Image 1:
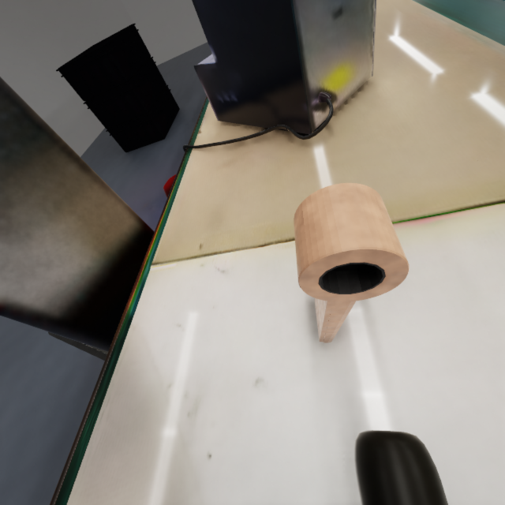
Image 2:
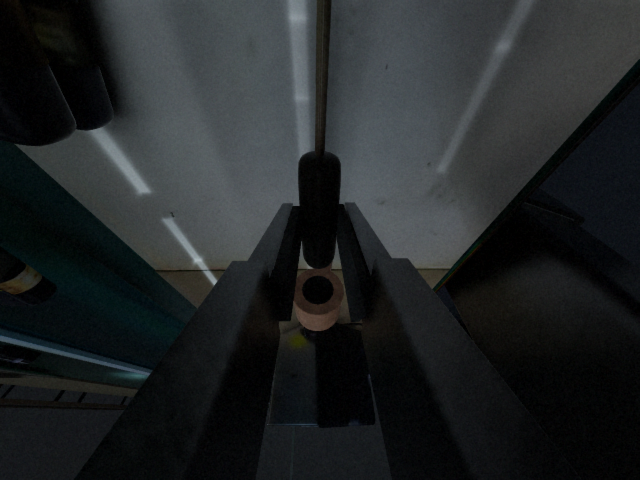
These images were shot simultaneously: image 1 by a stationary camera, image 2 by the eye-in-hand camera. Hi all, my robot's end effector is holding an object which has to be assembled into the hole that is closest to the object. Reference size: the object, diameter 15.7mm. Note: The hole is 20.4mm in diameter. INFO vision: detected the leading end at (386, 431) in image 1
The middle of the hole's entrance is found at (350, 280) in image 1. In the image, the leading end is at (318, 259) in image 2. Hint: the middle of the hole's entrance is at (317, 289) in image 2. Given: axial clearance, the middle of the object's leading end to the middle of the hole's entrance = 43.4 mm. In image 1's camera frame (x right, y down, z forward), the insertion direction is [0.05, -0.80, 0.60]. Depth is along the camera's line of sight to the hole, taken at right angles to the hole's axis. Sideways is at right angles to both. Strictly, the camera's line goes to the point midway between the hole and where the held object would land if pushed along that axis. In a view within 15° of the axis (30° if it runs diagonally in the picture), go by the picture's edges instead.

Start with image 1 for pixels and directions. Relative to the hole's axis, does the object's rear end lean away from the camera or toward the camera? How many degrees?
toward, 2 degrees
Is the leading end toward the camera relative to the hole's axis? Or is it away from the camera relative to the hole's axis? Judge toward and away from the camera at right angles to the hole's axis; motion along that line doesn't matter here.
toward
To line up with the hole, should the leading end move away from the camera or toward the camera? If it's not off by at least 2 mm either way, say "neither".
away
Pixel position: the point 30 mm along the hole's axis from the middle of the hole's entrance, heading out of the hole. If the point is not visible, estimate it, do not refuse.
(371, 373)
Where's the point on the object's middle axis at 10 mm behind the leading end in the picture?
(400, 493)
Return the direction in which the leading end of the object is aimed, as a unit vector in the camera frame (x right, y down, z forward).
[0.06, -0.78, 0.62]
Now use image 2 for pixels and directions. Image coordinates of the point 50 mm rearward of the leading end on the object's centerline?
(319, 167)
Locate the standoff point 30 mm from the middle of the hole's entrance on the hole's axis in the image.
(318, 264)
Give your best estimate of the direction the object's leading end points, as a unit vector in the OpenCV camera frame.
[-0.01, 0.66, 0.75]
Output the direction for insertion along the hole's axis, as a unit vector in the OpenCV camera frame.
[-0.01, 0.68, 0.73]
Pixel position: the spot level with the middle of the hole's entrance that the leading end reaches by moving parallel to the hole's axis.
(318, 298)
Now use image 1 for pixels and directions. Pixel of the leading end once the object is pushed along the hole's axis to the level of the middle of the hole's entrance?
(349, 270)
